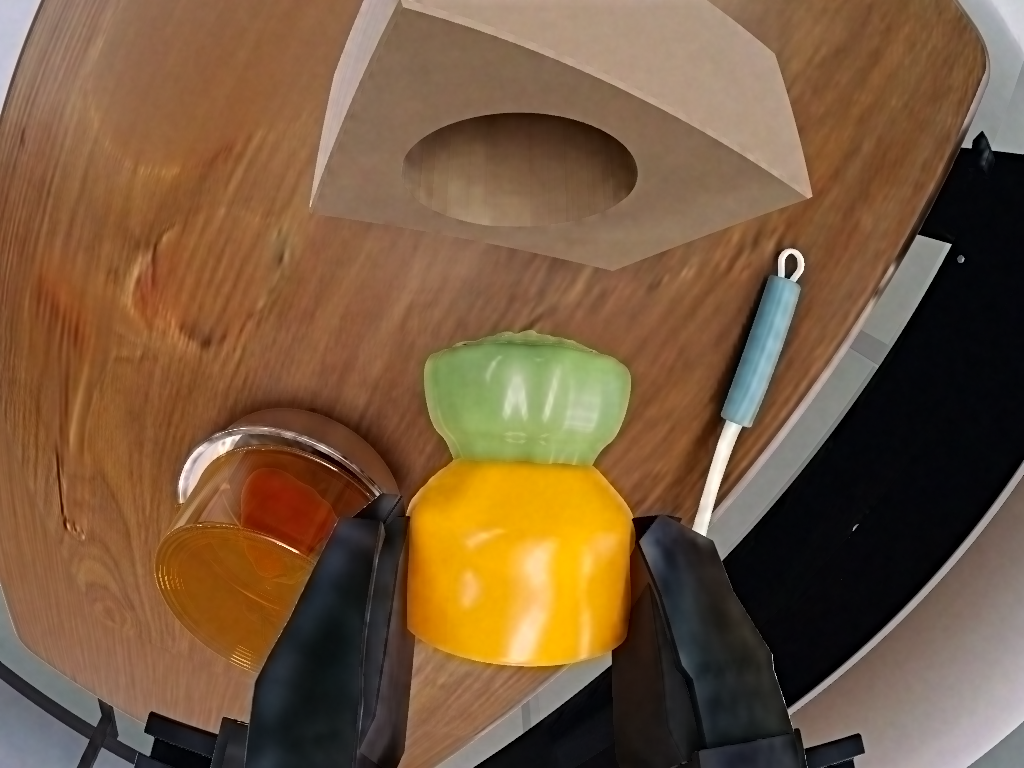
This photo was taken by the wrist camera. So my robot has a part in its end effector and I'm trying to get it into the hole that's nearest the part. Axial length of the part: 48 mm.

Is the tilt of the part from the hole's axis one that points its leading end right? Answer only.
Yes

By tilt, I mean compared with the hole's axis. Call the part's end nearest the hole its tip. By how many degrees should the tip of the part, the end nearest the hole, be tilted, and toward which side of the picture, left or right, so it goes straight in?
4° to the left

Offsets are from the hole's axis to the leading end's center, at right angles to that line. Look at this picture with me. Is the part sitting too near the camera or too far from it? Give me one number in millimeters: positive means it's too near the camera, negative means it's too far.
-6.9 mm

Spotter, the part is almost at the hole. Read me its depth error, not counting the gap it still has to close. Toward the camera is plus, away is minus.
-6.9 mm

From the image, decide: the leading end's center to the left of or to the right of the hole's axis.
Right

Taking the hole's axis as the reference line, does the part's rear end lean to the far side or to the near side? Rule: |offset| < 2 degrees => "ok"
ok

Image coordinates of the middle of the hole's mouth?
(519, 181)

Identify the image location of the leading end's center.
(534, 337)

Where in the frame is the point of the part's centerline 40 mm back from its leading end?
(515, 583)

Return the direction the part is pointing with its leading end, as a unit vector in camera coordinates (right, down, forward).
[0.07, -0.99, 0.11]

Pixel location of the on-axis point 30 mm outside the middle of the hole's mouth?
(518, 364)

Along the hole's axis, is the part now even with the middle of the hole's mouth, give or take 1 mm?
No

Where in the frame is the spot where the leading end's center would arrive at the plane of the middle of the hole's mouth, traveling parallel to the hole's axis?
(533, 200)

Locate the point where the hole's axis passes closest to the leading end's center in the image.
(518, 328)
